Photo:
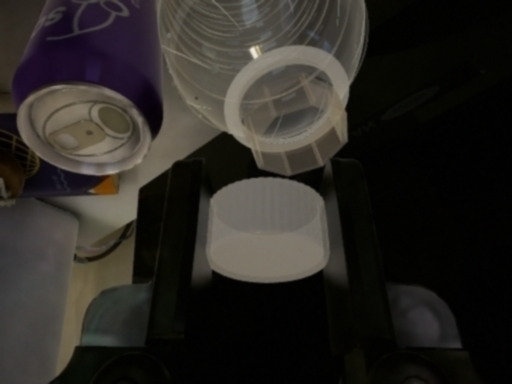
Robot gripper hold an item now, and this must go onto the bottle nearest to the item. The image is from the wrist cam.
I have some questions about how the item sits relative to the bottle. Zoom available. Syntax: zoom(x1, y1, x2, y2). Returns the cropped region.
zoom(120, 50, 360, 290)
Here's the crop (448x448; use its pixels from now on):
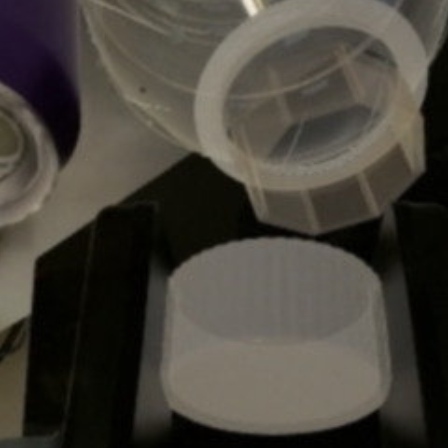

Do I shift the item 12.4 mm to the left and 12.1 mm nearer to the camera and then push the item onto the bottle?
Not yet. That move goes the wrong way. Tilt the item's tail end 11° to the right, pivoting on its leading end. Shift the item 12.4 mm to the right and 12.1 mm nearer to the camera. Then slide it straight on.
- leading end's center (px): [273, 301]
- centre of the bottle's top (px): [336, 173]
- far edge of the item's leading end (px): [292, 350]
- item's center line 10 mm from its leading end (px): [273, 370]
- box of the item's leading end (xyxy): [163, 235, 383, 351]
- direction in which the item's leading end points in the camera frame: [0.01, -0.82, 0.57]
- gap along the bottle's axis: 7.9 mm
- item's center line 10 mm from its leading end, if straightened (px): [288, 368]
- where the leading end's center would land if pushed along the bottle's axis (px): [262, 255]
